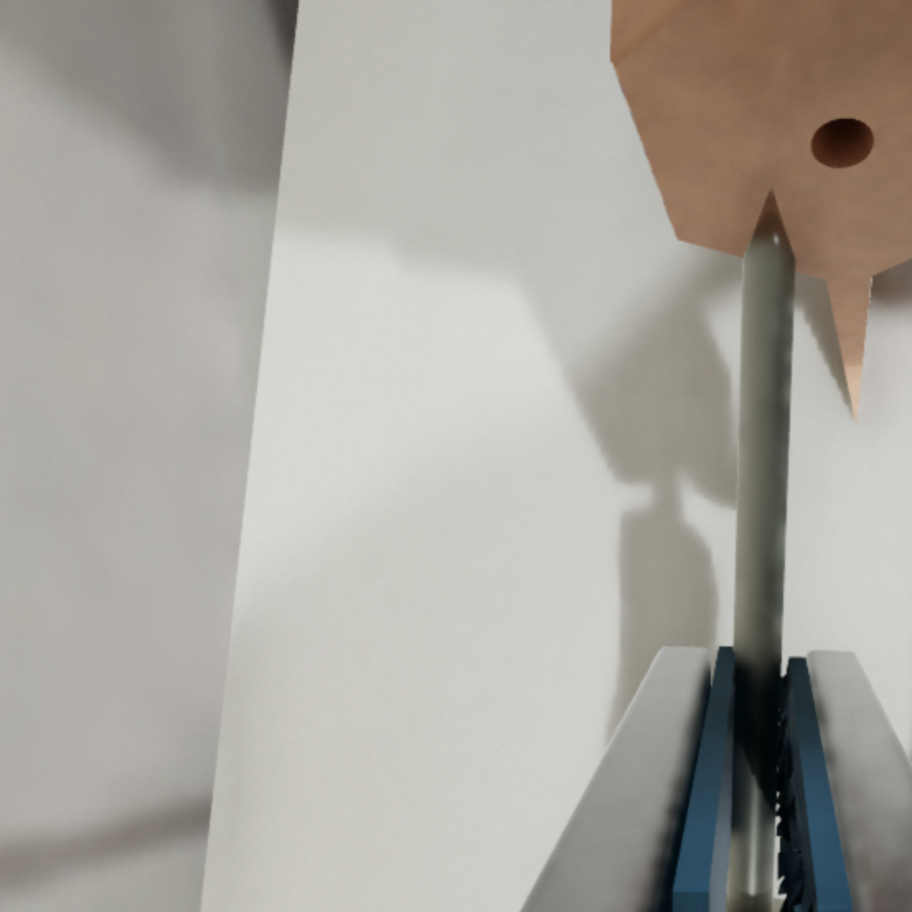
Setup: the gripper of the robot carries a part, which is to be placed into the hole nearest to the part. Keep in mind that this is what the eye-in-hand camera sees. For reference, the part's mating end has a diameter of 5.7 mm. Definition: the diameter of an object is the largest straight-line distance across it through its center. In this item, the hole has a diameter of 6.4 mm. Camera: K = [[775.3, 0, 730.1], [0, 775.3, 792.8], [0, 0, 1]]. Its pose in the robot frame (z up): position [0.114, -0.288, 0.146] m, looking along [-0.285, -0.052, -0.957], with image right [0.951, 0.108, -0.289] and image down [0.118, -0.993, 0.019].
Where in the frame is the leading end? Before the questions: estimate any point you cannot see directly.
[771, 186]
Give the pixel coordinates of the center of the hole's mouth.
[842, 144]
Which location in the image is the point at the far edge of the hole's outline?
[840, 168]
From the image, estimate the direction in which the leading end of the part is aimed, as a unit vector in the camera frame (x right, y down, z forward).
[0.03, -0.98, -0.19]
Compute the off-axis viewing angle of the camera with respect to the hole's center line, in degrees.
52
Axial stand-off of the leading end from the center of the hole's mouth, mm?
4.3 mm
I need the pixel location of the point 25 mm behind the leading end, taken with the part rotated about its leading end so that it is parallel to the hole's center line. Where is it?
[763, 432]
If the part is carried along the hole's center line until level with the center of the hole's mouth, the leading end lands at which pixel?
[772, 143]
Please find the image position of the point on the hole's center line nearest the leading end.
[840, 186]
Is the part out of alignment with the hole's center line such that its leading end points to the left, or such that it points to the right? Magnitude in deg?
1 deg right
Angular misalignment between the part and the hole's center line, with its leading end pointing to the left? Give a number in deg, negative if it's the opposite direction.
-1
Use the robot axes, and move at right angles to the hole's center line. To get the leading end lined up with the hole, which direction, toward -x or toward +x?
+x
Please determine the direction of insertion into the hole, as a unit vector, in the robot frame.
[-0.08, 1.00, 0.00]
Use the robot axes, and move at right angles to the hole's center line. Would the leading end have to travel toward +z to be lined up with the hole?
No
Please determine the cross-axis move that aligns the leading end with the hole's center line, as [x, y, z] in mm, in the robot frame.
[6.9, 0.5, -1.8]
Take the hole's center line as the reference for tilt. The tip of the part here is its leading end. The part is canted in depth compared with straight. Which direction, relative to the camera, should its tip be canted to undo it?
Away from the camera
